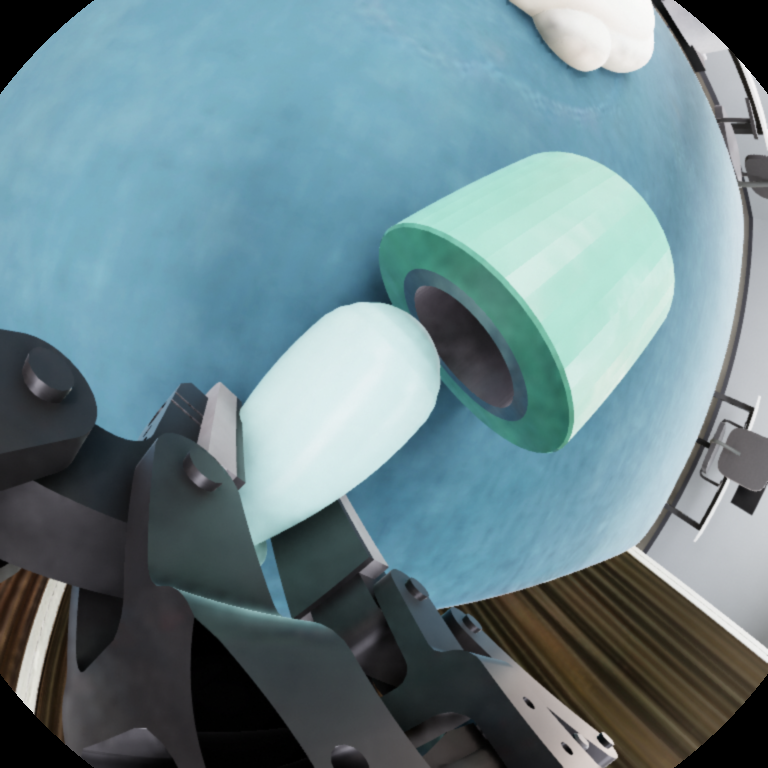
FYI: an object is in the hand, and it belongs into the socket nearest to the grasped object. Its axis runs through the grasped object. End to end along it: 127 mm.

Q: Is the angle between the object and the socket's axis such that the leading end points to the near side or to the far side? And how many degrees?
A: 1° to the near side
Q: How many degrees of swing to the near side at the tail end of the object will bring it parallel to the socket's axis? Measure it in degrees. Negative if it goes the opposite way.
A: 1
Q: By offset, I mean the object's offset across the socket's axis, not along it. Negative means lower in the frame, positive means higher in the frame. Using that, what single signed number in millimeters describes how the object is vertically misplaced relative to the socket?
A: +10.0 mm
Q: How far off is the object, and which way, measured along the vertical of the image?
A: 10.0 mm toward the top
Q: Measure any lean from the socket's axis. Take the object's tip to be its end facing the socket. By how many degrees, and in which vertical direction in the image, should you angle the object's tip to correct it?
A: 7° down
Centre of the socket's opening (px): (461, 349)
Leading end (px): (419, 325)
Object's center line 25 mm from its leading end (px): (338, 405)
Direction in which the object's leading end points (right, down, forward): [0.71, -0.70, 0.09]
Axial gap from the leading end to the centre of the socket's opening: 4.4 mm
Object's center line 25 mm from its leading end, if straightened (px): (328, 394)
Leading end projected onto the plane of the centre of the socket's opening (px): (434, 314)
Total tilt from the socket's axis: 7°
